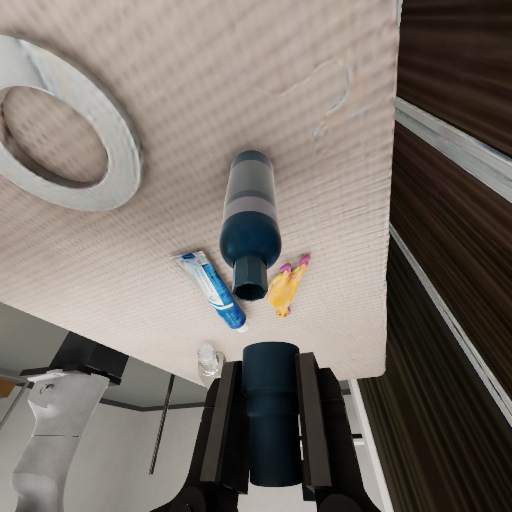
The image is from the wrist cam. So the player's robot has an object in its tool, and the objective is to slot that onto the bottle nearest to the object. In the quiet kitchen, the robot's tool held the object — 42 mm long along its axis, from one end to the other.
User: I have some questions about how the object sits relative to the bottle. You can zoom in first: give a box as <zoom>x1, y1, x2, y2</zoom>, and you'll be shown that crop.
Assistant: <zoom>120, 202, 430, 512</zoom>
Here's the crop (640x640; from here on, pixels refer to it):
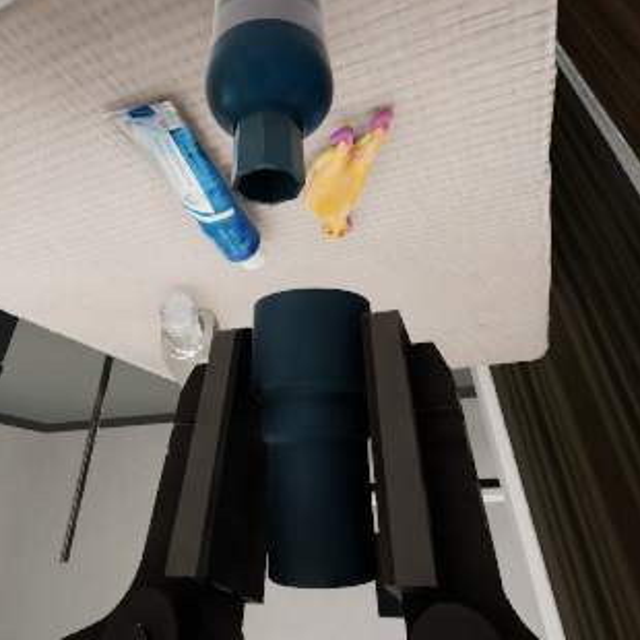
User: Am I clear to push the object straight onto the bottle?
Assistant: No. Swing the object's tail end 5 degrees towards the camera, pivoting on its leading end. Move the object 9.6 mm left and 2.1 mm towards the camera. Then push it straight on.
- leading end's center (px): (311, 303)
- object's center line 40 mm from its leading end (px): (329, 564)
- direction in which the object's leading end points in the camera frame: [-0.03, -0.79, 0.61]
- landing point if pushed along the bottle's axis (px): (305, 190)
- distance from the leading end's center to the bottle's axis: 9.8 mm
